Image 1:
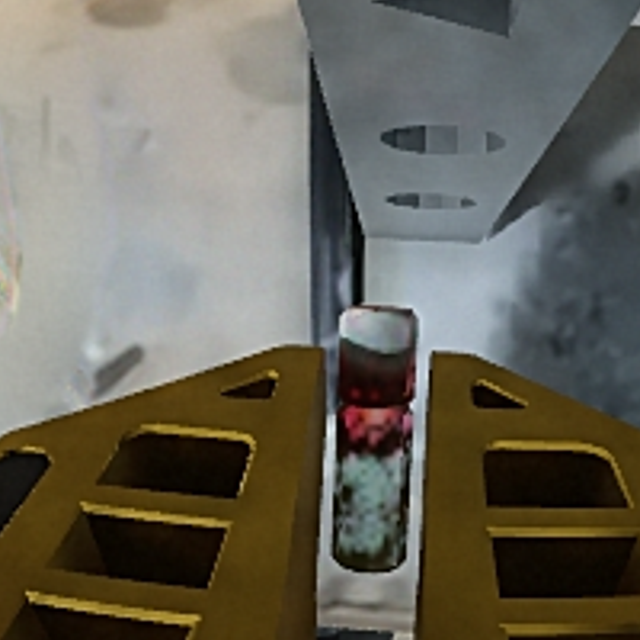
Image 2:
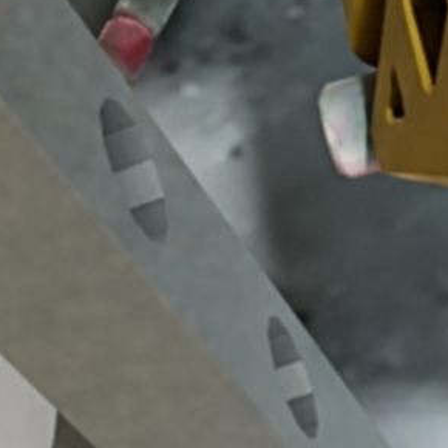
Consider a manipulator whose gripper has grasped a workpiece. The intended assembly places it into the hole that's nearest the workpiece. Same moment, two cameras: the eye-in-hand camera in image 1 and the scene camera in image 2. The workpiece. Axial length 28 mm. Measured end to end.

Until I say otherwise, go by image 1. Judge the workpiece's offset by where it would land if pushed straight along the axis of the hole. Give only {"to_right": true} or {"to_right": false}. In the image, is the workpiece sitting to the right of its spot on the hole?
{"to_right": false}

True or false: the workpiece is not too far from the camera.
True

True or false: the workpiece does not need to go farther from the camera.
False

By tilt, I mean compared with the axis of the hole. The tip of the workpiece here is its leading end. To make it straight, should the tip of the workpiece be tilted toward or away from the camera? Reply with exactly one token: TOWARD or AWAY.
AWAY

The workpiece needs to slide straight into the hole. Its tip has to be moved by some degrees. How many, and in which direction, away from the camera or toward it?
7 degrees, away from the camera.

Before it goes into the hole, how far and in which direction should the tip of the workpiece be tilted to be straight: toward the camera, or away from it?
7° away from the camera
